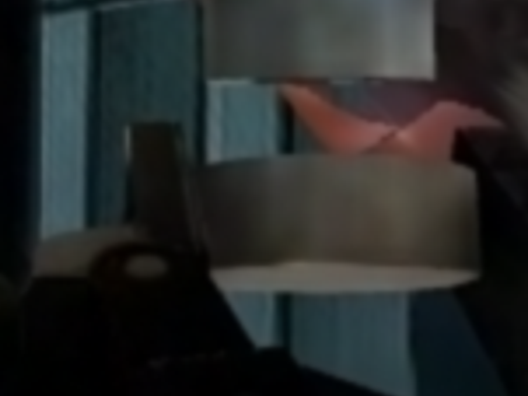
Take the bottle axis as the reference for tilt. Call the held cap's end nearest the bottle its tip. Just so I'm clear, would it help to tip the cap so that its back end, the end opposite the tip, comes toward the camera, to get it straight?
No
